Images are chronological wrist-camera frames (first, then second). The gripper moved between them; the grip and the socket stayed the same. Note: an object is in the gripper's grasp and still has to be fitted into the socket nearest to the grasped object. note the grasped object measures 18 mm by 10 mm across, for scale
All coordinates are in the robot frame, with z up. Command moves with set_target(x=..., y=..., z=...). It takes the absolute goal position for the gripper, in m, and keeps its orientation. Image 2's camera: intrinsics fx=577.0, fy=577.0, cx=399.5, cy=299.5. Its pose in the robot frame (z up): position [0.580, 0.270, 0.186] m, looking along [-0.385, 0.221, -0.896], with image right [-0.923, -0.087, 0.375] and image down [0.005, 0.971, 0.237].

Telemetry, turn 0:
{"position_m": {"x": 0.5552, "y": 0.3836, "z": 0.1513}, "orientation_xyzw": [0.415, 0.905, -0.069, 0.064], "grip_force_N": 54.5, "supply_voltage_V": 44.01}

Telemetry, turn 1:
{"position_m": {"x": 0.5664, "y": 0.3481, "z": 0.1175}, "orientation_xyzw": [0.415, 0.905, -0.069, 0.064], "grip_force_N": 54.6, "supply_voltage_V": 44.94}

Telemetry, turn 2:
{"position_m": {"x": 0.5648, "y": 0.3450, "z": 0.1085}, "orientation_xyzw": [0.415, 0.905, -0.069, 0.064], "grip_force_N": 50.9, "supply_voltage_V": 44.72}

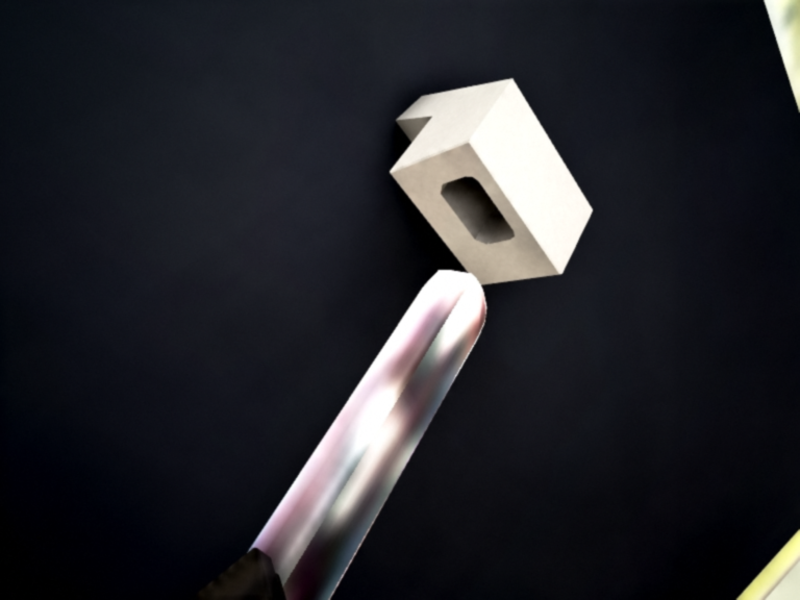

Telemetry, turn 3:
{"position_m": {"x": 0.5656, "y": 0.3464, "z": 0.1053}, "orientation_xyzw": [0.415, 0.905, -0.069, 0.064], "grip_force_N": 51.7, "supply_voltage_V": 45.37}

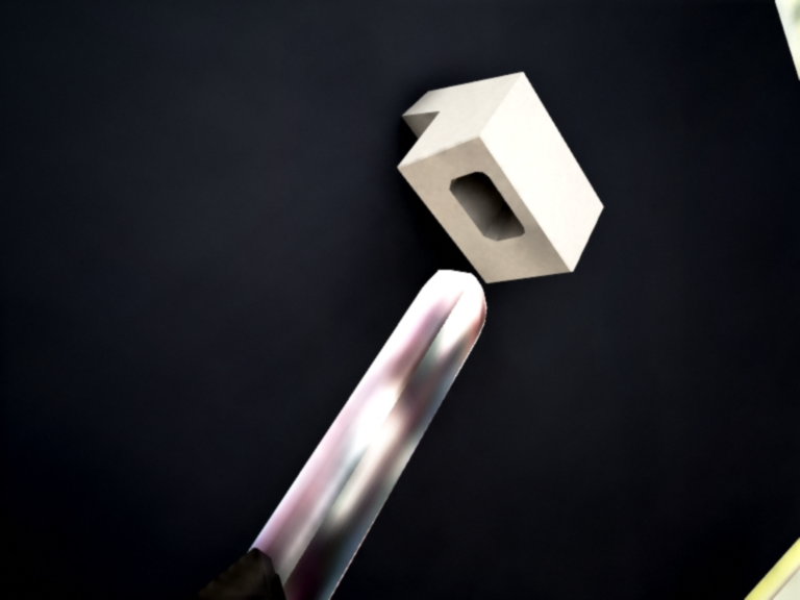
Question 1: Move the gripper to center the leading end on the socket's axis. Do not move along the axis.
set_target(x=0.5700, y=0.3441, z=0.1024)
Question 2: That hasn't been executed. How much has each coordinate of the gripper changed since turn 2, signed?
{"x": 0.0008, "y": 0.0014, "z": -0.0032}
